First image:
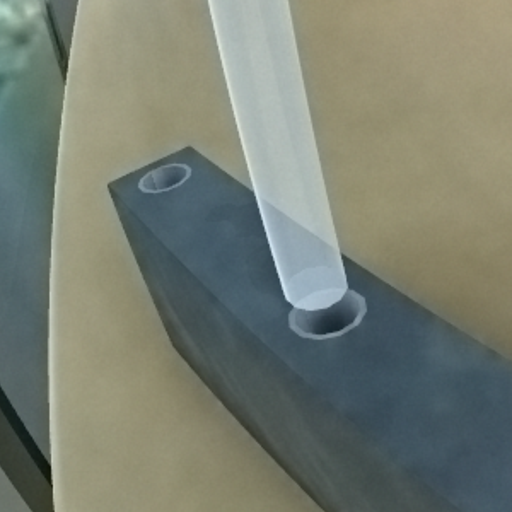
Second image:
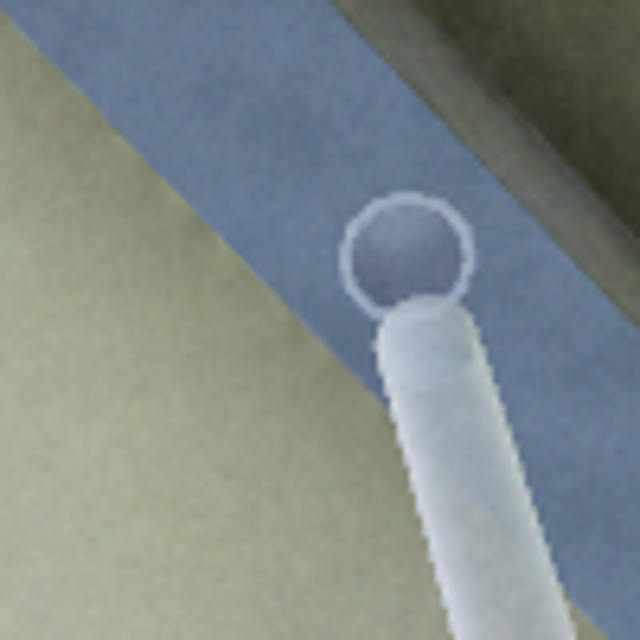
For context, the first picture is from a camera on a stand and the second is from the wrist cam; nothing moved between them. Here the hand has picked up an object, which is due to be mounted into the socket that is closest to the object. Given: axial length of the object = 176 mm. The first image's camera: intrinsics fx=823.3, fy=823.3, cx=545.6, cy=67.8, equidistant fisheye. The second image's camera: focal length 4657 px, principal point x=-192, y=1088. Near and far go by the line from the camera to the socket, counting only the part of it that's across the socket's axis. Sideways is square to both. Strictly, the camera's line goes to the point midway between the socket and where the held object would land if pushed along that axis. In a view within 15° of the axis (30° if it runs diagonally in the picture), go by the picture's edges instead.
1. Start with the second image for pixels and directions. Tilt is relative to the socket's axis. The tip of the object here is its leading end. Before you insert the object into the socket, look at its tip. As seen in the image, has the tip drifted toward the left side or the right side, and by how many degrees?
The left side, 3 degrees
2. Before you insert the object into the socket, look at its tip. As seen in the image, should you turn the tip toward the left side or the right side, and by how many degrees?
The right side, 3 degrees
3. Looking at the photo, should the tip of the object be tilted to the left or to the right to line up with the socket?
To the right.
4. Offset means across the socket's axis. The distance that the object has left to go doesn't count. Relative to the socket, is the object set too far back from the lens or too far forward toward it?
Too far back from the lens, 3.5 mm.
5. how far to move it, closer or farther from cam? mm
closer, 3.5 mm
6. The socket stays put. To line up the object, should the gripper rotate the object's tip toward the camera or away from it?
Rotate the tip 6° away from the camera.
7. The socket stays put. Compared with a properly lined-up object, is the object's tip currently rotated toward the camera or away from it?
The tip is rotated 6° toward the camera.
